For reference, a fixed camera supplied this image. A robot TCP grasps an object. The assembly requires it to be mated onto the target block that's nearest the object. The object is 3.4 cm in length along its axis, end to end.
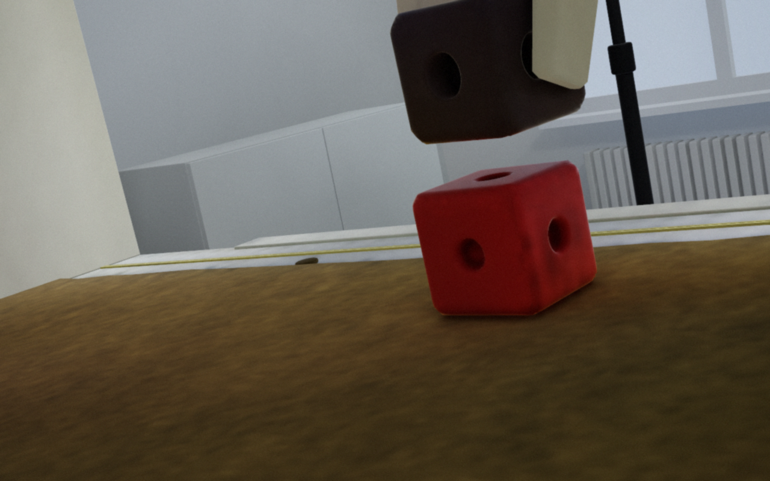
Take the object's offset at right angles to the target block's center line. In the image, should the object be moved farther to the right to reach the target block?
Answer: No

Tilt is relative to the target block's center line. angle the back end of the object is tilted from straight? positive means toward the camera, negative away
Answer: +2°

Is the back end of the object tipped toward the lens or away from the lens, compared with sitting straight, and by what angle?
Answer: Toward the lens, 2°
